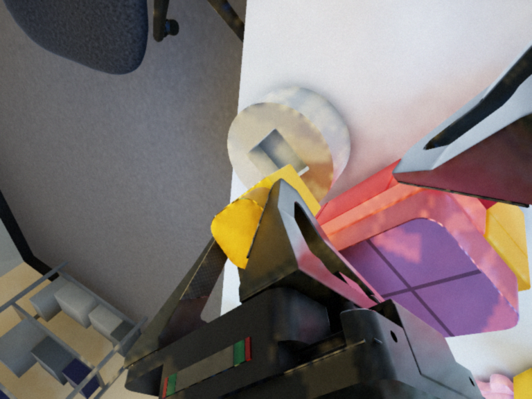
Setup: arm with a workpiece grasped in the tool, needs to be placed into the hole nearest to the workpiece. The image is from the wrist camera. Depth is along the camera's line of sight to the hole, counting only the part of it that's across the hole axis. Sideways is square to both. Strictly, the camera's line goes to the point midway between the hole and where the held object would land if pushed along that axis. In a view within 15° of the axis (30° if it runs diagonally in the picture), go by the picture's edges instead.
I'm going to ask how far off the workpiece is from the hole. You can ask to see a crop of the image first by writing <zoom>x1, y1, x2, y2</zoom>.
<zoom>130, 70, 410, 350</zoom>
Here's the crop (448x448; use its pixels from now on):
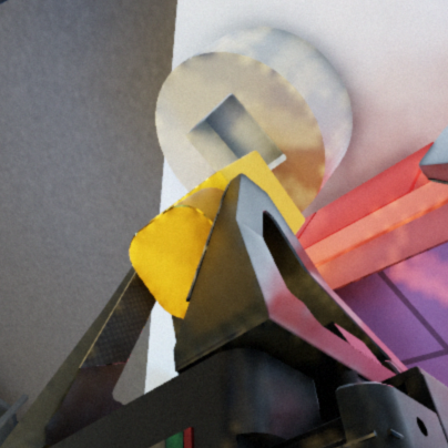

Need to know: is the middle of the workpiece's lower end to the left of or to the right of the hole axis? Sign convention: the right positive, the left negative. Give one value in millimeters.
19.6

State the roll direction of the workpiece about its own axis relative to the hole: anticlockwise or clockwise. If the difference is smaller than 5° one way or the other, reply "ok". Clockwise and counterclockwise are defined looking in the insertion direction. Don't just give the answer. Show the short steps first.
Across its leading end, its midline runs from [223, 172] to [272, 242]
Matched to the hole, that would run from [222, 173] to [273, 241]
So it's rolled about 2° clockwise
Final answer: ok

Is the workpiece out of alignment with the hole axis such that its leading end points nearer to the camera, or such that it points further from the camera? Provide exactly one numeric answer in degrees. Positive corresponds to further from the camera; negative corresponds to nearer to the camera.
21
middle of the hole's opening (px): [233, 146]
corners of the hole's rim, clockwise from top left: [184, 135], [231, 91], [287, 158], [235, 194]
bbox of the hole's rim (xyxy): [184, 91, 287, 194]
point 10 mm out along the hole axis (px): [220, 158]
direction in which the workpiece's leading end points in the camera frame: [0.35, -0.26, 0.90]
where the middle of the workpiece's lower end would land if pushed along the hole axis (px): [268, 183]
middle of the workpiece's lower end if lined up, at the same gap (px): [211, 167]
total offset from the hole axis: 19.6 mm
